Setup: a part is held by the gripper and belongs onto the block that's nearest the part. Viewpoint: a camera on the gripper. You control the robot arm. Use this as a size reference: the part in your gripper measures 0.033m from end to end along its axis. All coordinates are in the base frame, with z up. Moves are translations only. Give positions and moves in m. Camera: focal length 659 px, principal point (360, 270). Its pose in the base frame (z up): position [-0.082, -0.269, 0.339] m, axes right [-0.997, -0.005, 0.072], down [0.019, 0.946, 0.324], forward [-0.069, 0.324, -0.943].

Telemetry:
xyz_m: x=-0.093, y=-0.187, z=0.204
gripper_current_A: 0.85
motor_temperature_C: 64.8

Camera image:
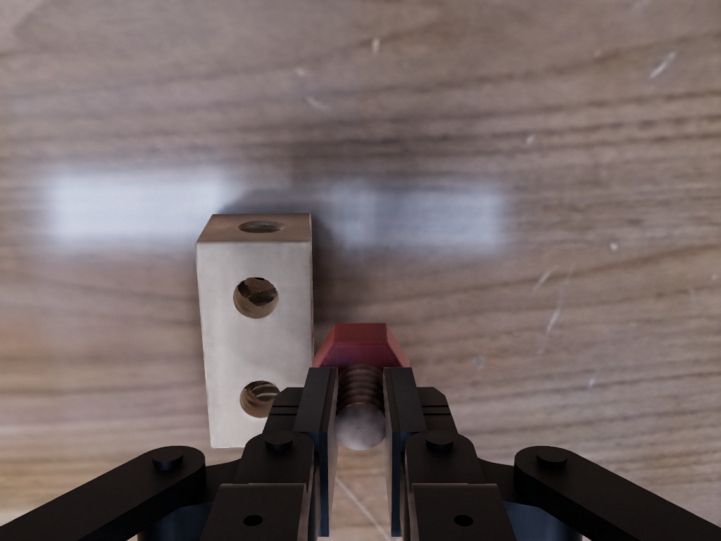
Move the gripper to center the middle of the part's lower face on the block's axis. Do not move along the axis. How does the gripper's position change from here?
x=0.027, y=-0.003, z=0.000
